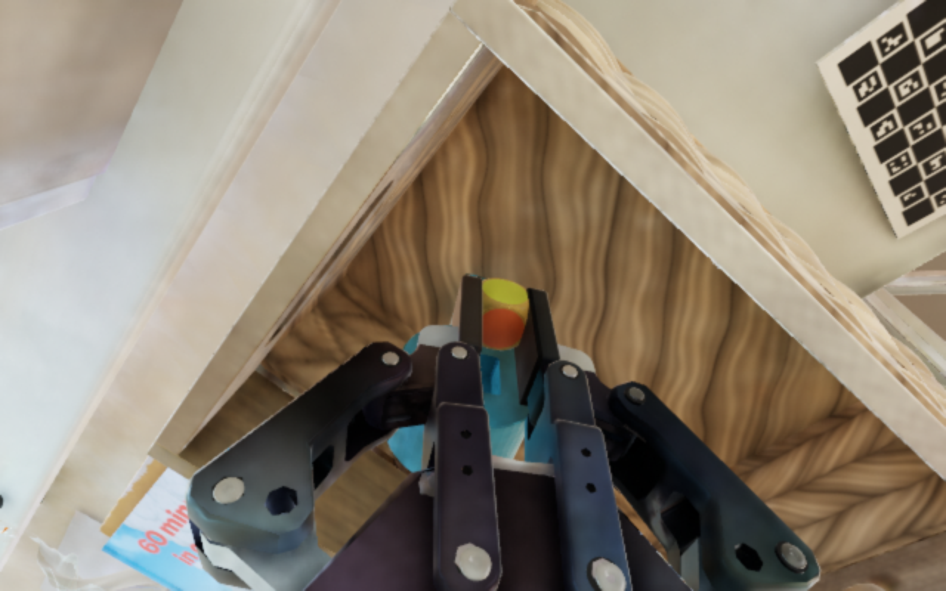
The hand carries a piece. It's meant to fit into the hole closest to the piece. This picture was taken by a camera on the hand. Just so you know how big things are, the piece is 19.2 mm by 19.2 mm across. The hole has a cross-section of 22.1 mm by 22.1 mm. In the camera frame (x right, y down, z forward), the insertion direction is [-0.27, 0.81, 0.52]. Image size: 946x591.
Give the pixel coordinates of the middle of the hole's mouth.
(472, 369)

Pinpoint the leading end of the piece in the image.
(492, 335)

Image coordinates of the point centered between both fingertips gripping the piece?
(498, 304)

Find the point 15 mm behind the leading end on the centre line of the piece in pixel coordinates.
(502, 301)

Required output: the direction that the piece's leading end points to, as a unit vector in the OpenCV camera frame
[-0.21, 0.84, 0.50]

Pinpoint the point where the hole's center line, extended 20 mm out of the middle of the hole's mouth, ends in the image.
(487, 330)

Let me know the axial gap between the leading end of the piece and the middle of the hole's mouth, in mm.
18.9 mm

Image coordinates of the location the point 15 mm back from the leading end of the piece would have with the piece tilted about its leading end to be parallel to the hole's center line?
(504, 302)

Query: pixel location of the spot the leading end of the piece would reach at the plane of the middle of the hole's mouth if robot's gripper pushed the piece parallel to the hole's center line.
(478, 372)

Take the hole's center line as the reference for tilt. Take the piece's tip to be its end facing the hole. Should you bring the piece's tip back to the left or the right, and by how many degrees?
The left, 4°

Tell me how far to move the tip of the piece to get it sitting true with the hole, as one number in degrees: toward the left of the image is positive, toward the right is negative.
4°

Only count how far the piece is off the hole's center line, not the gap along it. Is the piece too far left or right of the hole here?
right

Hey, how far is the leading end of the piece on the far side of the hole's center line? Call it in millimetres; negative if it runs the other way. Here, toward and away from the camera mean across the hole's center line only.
-0.2

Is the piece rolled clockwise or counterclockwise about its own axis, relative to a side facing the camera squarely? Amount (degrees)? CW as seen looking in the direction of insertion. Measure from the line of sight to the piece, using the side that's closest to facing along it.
counterclockwise, 11 deg

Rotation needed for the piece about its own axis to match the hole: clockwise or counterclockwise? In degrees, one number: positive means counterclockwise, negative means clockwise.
-1

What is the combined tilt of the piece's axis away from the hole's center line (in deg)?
4 deg
